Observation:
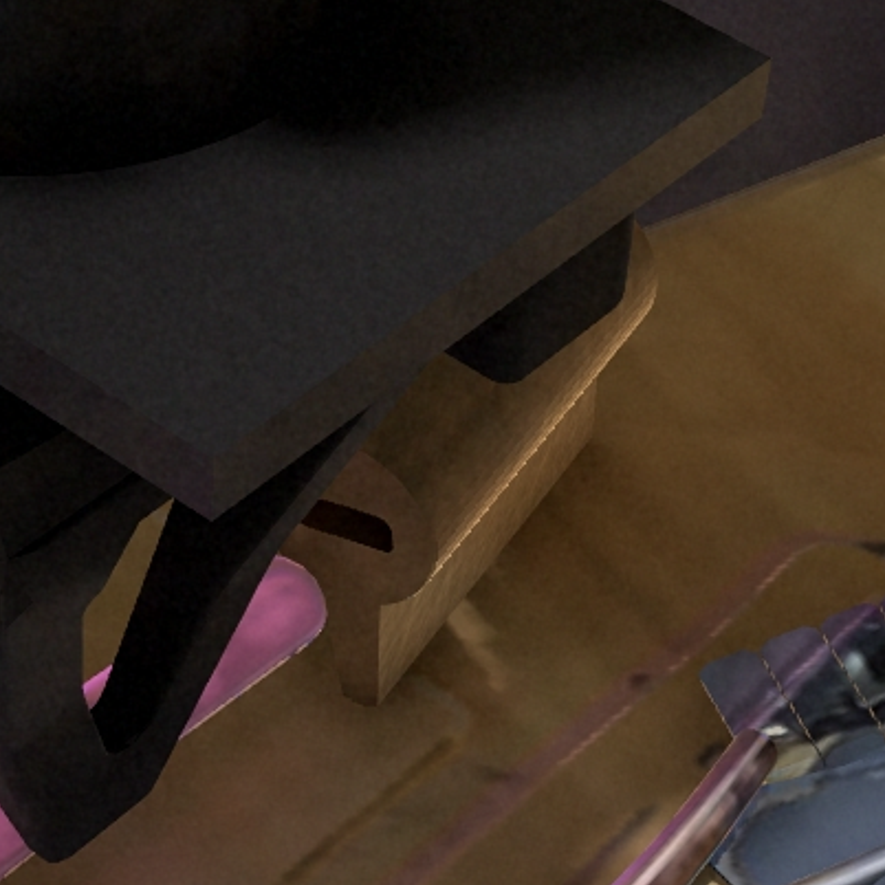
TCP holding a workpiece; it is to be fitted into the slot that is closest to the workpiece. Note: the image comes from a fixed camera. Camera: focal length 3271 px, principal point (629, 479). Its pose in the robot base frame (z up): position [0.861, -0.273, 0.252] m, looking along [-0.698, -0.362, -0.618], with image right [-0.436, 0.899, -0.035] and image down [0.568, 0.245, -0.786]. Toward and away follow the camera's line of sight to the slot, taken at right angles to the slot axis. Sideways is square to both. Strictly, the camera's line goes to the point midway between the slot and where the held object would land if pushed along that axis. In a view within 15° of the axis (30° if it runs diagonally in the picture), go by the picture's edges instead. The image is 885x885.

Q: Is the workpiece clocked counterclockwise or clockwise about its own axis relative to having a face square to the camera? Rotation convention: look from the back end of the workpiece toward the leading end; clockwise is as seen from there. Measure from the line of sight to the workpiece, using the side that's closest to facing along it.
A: Counterclockwise
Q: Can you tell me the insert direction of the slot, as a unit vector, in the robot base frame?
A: [-1.00, 0.00, 0.00]
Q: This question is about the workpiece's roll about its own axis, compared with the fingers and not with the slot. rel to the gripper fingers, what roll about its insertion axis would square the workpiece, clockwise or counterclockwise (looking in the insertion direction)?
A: counterclockwise
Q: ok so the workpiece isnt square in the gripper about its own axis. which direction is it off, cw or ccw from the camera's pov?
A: cw
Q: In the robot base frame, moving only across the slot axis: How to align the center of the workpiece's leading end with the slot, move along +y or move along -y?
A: -y
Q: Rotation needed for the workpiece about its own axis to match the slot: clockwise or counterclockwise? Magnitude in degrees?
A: 34° counterclockwise
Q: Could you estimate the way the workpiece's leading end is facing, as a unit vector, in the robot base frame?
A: [-0.98, 0.19, -0.06]
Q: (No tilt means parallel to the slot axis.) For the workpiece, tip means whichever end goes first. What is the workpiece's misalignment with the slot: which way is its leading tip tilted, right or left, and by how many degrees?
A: Right, 11 degrees
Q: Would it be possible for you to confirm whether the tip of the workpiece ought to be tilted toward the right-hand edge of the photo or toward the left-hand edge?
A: It ought to be tilted toward the left-hand edge.
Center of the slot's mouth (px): (341, 521)
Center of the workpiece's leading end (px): (310, 579)
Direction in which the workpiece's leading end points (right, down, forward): [0.60, -0.46, 0.65]
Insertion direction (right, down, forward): [0.44, -0.57, 0.70]
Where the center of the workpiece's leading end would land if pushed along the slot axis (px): (355, 527)
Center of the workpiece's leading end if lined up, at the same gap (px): (296, 574)
